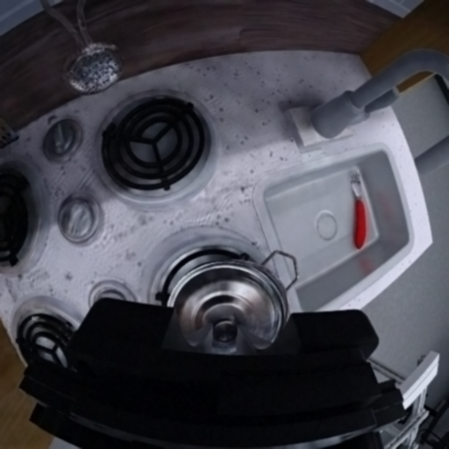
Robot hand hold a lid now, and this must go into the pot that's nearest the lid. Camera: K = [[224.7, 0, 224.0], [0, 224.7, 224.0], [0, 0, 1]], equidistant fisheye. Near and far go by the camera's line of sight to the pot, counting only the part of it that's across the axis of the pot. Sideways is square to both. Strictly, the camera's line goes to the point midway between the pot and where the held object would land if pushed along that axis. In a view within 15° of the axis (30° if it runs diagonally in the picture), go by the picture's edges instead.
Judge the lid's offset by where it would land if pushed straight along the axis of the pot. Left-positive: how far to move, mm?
-7 mm

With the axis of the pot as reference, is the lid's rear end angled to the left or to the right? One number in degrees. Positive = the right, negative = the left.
-10

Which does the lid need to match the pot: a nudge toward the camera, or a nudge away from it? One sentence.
It needs a nudge away from the camera.

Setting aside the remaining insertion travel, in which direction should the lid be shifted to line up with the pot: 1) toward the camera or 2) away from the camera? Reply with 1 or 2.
2

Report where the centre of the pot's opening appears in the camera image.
(235, 319)

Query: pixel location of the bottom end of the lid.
(225, 319)

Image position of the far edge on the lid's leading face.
(250, 362)

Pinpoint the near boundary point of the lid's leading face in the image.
(197, 267)

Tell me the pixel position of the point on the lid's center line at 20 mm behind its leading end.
(225, 330)

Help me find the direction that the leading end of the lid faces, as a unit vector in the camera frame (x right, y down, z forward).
[0.02, 0.03, 1.00]

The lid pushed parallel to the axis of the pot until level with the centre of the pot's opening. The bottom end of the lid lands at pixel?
(222, 314)

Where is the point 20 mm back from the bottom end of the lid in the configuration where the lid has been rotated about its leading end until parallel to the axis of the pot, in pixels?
(231, 330)
